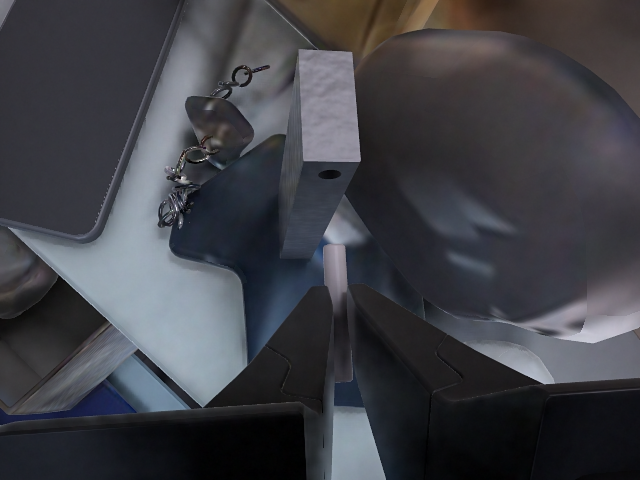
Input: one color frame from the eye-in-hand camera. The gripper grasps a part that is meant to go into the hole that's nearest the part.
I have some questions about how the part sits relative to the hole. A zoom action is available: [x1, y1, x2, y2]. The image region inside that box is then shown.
[200, 90, 520, 410]
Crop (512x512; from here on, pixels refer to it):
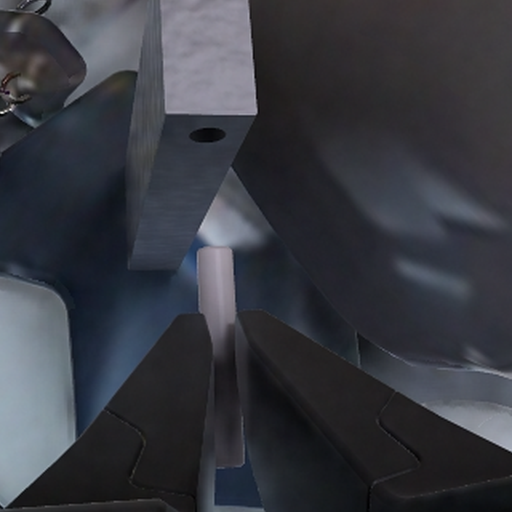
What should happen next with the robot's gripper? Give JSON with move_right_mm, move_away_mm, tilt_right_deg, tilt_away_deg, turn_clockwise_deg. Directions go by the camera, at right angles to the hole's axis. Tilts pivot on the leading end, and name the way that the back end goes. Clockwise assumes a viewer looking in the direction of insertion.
{"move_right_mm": 0.0, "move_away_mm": 1.7, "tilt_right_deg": 0, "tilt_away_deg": -4, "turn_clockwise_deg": 0}
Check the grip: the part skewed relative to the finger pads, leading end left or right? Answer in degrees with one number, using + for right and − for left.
+1
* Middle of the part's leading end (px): (214, 248)
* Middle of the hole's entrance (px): (207, 135)
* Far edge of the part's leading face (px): (214, 251)
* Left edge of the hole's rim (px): (188, 136)
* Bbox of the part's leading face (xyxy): [196, 245, 231, 251]
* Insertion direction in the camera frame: [-0.05, -0.96, 0.27]
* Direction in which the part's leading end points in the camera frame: [-0.05, -0.98, 0.20]
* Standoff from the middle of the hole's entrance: 19.9 mm
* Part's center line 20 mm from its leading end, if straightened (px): (221, 377)
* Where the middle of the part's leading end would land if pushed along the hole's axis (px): (207, 131)
